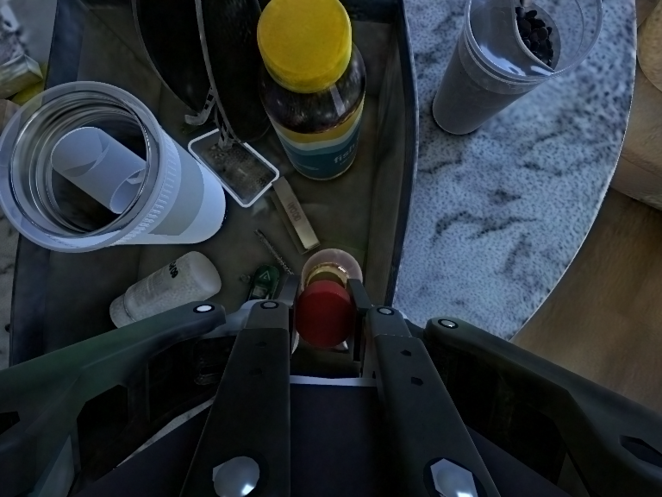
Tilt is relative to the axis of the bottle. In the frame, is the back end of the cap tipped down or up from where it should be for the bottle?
down

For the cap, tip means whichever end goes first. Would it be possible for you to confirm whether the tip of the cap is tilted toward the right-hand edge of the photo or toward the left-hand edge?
It is tilted toward the left-hand edge.

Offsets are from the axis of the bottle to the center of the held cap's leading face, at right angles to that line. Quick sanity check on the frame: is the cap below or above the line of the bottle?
Below

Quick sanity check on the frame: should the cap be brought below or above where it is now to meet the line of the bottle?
Above
